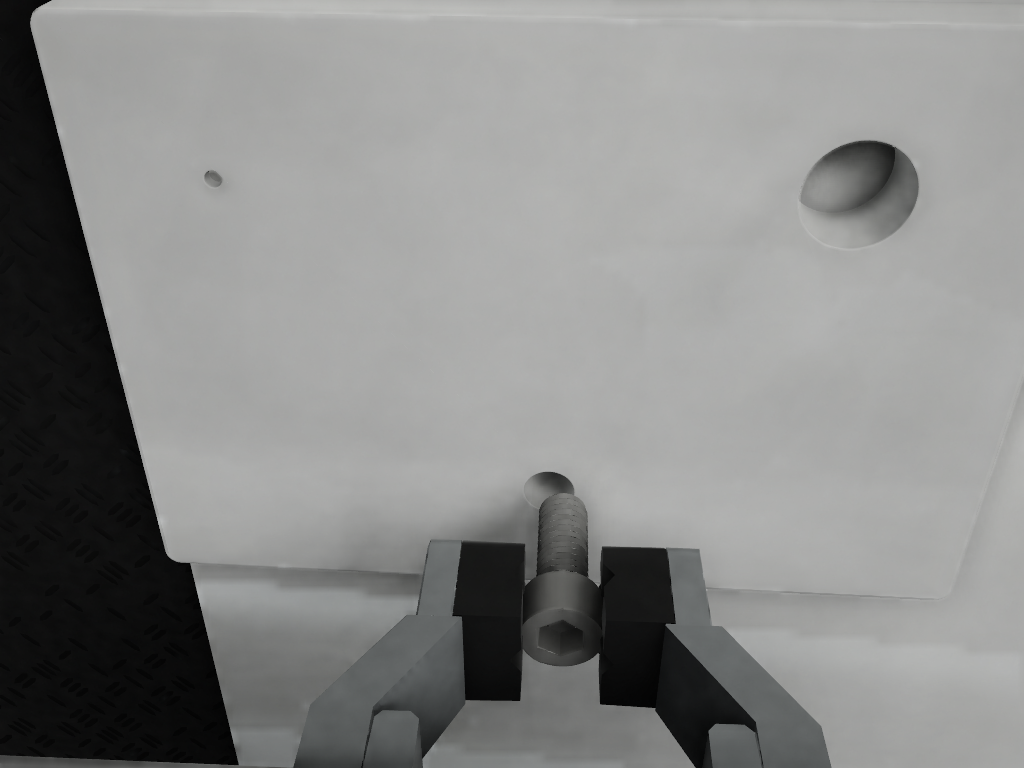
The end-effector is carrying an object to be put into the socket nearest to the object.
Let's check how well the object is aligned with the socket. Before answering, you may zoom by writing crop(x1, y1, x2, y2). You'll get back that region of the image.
crop(370, 400, 660, 690)
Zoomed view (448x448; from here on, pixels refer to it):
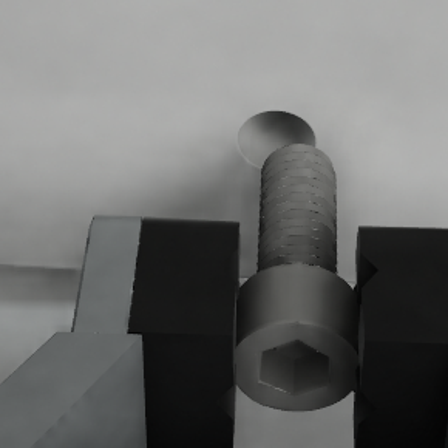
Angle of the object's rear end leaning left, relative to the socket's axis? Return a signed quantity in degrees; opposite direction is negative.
-1
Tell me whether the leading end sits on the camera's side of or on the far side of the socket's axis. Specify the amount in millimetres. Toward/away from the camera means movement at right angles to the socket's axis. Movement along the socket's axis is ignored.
camera's side, 3 mm
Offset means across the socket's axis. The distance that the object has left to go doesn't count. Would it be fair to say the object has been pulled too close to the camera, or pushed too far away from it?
pulled
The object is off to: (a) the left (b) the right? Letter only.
b
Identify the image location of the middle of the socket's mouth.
(276, 142)
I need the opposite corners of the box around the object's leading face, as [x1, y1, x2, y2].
[261, 143, 336, 200]
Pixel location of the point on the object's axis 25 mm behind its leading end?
(296, 344)
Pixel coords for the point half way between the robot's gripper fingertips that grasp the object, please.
(297, 260)
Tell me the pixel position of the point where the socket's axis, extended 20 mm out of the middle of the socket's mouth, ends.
(269, 262)
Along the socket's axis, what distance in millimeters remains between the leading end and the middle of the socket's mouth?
9 mm
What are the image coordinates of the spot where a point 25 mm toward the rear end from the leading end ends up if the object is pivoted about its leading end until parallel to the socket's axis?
(291, 340)
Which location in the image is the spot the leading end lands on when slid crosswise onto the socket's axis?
(273, 192)
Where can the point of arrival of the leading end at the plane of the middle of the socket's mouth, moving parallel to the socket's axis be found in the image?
(300, 122)
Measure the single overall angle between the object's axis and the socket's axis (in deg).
2°
